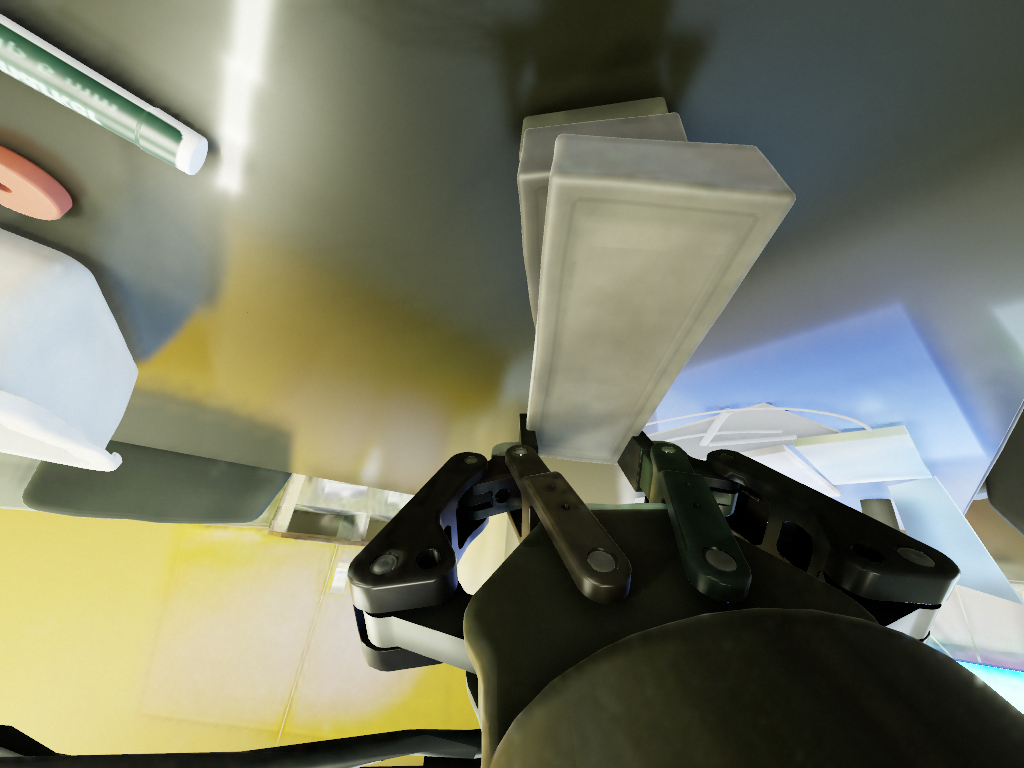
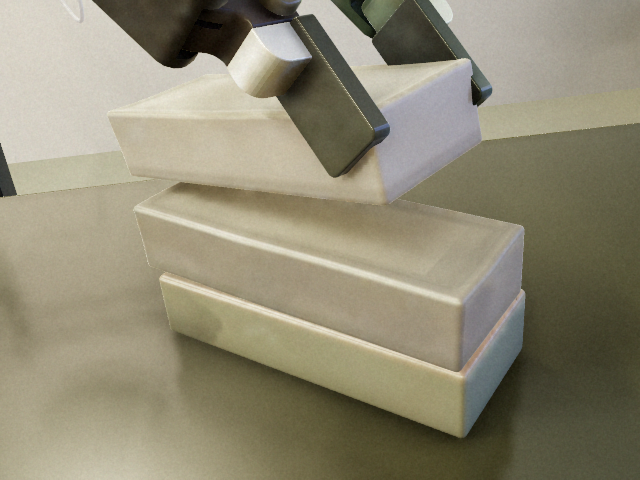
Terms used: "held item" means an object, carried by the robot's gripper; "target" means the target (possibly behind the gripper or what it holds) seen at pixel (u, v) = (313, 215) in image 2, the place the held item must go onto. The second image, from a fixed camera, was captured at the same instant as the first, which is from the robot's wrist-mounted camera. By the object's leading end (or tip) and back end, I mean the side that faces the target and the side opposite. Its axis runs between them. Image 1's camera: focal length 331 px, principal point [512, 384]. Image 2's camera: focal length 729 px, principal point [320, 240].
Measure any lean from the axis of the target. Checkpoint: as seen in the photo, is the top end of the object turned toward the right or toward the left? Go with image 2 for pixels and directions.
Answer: left

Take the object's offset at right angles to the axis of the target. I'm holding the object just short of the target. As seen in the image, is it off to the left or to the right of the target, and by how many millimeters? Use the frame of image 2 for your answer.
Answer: To the left, 7.1 mm

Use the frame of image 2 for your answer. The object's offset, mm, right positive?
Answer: -7.1 mm

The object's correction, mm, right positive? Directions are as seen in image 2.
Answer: 7.1 mm

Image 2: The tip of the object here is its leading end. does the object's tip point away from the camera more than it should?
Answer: no

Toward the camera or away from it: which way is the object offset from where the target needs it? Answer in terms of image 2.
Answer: Away

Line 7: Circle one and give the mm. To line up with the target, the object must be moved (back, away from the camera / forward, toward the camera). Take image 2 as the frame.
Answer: Forward, toward the camera, 9.9 mm
